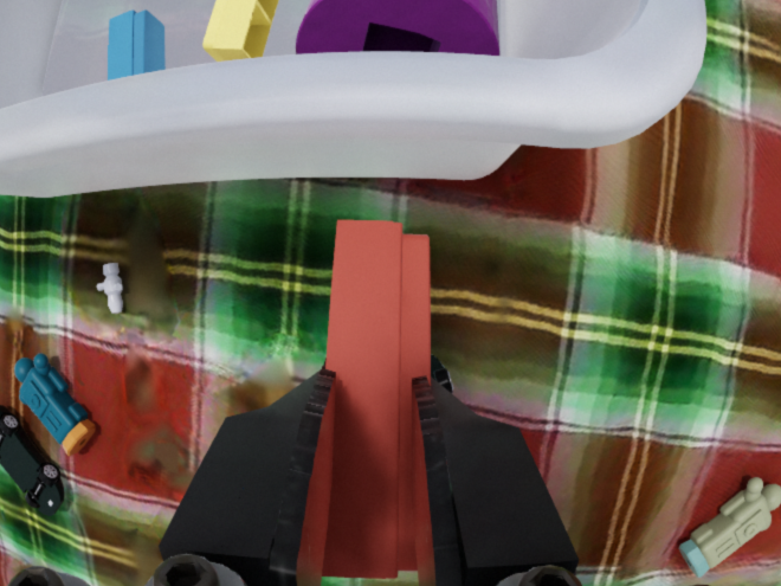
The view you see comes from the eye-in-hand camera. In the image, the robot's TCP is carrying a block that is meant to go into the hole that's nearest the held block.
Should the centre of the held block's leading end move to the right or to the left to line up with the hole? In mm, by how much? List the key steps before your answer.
Leading end at (383, 249), hole at (396, 62)
Gap along the axis ≈ 64.5 mm
Pushed straight in, it lands at (408, 62)
Its miss has a component of 12.1 px to the right
Scale that way ≈ 3.44 px/mm
Offset = 12.1 / 3.44 = 3.5 mm
=> 3.5 mm left
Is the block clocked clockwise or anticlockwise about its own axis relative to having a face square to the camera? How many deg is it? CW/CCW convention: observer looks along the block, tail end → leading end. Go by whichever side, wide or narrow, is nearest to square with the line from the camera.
1° anticlockwise
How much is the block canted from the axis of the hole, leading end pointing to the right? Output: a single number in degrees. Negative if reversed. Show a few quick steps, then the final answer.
Leading end at (383, 249)
50 mm back along its center line: (375, 483)
If it were straight, that would be at (356, 482)
The difference has a component of 19.1 px to the right
At about 5.28 px/mm, that's 19.1 / 5.28 = 3.6 mm
Its tail end leans asin(3.6 / 50) = 4° that way, so its leading end points to the left
=> -4
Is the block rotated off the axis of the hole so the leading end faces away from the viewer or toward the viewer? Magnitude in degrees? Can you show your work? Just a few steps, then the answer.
If it were straight, the block would be seen about 61° from end-on
It's seen about 59° from end-on
Its tail end leans 61 - 59 = 2° toward the viewer, so its leading end points away from the viewer
=> 2° away
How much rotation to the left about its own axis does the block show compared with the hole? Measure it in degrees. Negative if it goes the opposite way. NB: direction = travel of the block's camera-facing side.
11
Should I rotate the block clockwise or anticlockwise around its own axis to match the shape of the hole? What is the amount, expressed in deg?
11° clockwise
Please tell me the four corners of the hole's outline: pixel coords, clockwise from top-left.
(369, 22), (442, 39), (420, 98), (354, 84)
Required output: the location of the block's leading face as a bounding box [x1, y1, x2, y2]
[337, 219, 427, 273]
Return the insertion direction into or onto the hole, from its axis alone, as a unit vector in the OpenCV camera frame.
[0.09, -0.94, 0.32]
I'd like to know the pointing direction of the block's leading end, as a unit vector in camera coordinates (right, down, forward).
[0.01, -0.94, 0.34]
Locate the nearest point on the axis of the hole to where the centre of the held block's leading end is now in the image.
(367, 248)
